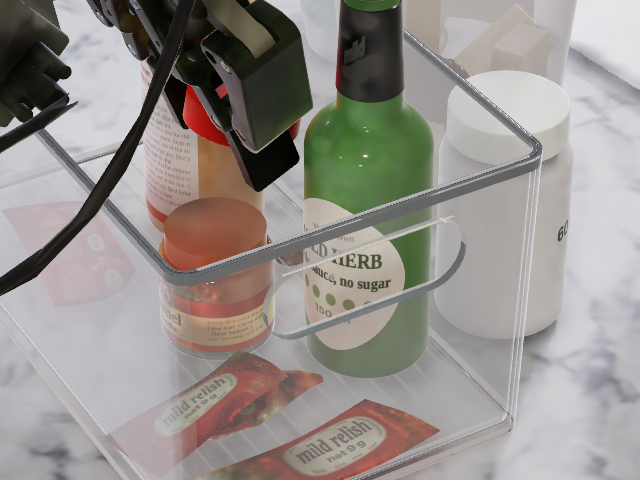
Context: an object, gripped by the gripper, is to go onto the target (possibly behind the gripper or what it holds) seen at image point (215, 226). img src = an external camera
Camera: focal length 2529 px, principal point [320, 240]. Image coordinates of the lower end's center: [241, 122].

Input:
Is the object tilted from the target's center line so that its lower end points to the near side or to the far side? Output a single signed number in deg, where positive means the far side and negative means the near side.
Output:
-6.3
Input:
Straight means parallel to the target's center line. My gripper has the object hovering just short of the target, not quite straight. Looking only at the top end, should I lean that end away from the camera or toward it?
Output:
Toward the camera.
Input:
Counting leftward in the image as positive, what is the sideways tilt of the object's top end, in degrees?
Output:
-9.1°
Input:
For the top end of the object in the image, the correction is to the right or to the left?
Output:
left
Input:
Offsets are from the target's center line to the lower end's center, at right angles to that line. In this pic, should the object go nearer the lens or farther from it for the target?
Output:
Nearer
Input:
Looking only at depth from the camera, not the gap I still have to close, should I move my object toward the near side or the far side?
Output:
Toward the near side.
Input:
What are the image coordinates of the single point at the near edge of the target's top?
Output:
[215, 257]
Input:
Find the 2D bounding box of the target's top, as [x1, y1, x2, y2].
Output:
[163, 196, 266, 257]
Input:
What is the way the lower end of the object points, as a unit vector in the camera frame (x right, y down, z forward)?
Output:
[-0.15, 0.86, 0.48]
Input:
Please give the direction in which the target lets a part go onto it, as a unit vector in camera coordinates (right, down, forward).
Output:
[0.00, 0.81, 0.58]
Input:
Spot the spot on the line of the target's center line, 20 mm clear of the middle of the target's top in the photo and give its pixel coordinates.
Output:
[213, 183]
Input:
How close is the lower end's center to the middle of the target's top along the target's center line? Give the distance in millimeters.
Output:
40 mm
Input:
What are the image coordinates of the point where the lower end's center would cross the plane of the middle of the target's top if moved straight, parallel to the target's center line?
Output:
[242, 208]
